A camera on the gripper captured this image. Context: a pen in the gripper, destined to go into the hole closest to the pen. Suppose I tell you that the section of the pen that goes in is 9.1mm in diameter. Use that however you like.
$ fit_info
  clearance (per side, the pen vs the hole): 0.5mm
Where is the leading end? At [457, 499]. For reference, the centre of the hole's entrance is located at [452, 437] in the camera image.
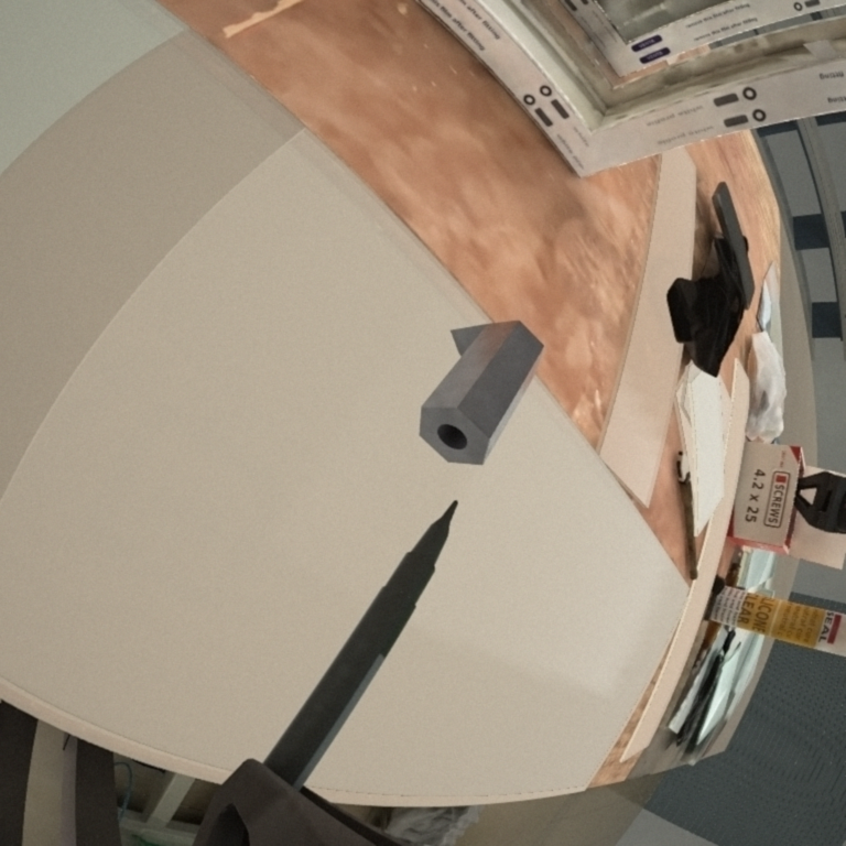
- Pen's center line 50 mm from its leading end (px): [366, 648]
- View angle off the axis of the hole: 52.8°
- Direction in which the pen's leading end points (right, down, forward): [0.47, -0.62, 0.63]
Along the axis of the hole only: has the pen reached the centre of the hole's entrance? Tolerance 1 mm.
No
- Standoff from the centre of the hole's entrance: 15.1 mm
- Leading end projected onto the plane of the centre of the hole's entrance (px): [479, 463]
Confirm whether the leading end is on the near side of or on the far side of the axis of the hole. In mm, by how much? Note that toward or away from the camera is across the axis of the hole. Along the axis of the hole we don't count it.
Far side, 3.9 mm
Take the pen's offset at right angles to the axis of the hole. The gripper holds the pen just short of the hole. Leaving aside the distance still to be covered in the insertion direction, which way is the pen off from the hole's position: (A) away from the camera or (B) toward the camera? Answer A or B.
A
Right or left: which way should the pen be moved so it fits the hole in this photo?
left
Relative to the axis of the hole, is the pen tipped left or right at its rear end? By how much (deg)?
Right, 1.0°
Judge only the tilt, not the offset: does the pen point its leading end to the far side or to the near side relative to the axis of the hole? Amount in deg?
Far side, 2.5°
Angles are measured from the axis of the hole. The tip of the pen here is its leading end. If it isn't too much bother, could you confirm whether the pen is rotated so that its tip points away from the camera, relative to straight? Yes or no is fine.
Yes
